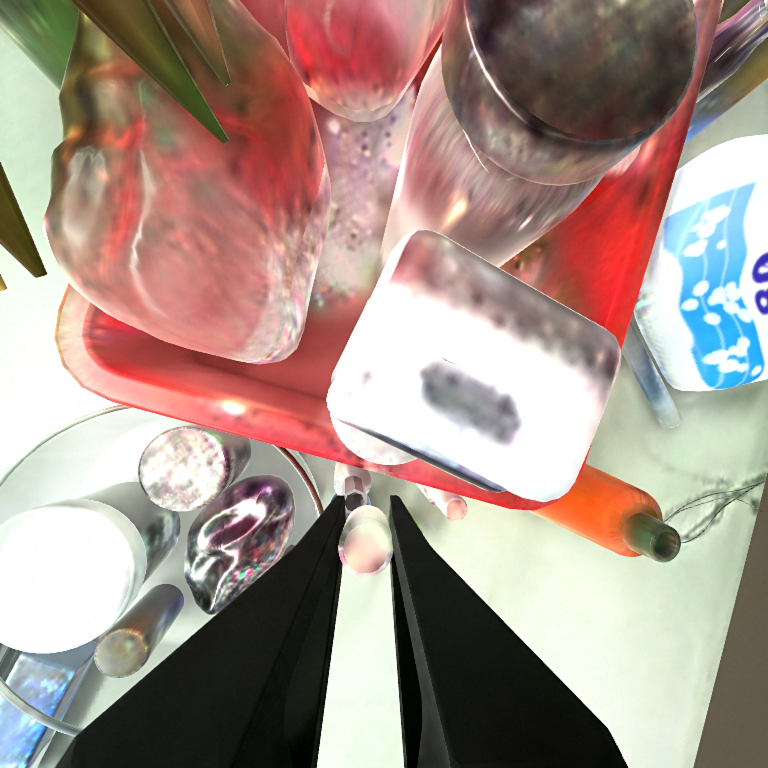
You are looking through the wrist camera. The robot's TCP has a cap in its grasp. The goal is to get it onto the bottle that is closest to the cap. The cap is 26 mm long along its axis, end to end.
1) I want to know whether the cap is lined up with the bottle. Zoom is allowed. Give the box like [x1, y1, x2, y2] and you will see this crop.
[260, 420, 450, 610]
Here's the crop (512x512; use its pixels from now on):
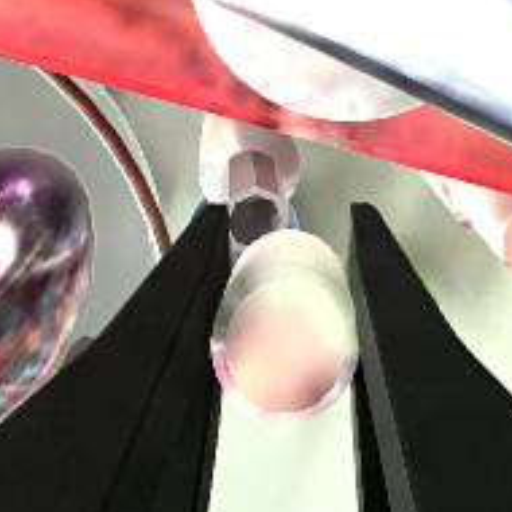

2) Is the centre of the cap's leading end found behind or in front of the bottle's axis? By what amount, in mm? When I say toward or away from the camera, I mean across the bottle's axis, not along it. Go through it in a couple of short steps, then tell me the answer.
Leading end at (288, 290), bottle at (254, 221)
Gap along the axis ≈ 32.0 mm
Pushed straight on, it lands at (274, 207)
Its miss has a component of 10.7 px toward the viewer
Scale that way ≈ 5.45 px/mm
Offset = 10.7 / 5.45 = 2.0 mm
Answer: In front, 2.0 mm

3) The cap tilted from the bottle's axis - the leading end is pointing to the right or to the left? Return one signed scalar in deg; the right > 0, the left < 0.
3

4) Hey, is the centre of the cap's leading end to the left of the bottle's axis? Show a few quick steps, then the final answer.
Leading end at (288, 290), bottle at (254, 221)
Gap along the axis ≈ 32.0 mm
Pushed straight on, it lands at (274, 207)
Its miss has a component of 21.1 px to the right
Scale that way ≈ 5.53 px/mm
Offset = 21.1 / 5.53 = 3.8 mm
Answer: No

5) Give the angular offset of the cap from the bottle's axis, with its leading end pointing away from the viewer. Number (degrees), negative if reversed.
14

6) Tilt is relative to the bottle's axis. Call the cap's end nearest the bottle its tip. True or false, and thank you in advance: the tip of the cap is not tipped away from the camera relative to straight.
False

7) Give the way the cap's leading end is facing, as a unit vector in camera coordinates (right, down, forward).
[-0.05, 0.25, 0.97]
